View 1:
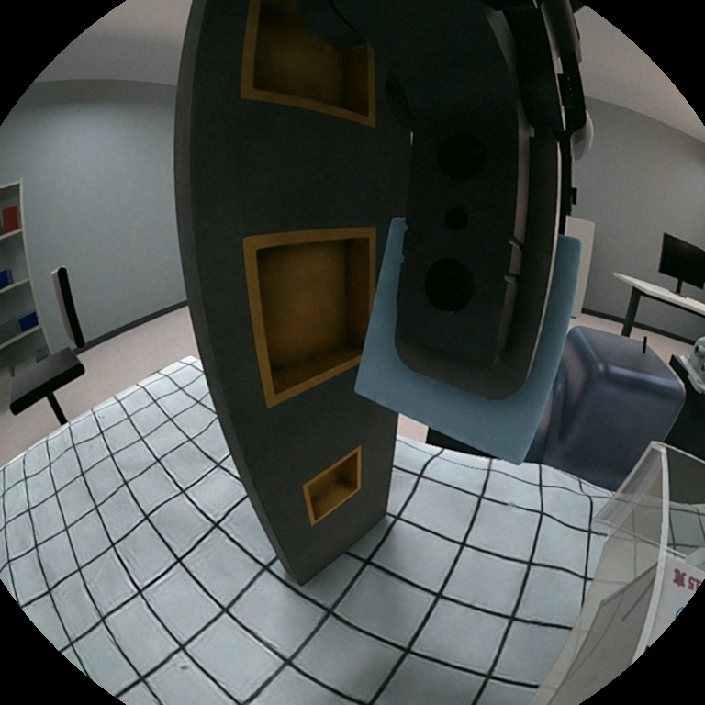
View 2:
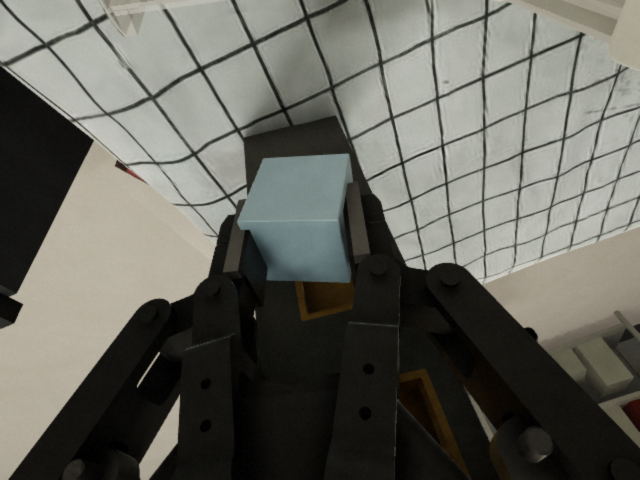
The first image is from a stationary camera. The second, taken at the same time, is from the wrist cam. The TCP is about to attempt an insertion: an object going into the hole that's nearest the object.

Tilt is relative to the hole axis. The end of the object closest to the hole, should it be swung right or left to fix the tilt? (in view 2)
It should be swung left.
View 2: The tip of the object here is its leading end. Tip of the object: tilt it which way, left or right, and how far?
2° to the left
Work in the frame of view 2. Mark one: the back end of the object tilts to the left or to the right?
left
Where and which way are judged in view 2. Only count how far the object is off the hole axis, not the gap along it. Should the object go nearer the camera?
No
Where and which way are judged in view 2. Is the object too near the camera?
Yes
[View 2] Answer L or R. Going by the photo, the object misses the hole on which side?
L
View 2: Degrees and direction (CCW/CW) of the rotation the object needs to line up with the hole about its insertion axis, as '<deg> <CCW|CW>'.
20 CCW
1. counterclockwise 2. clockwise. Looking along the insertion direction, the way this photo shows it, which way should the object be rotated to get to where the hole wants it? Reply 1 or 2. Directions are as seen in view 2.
1
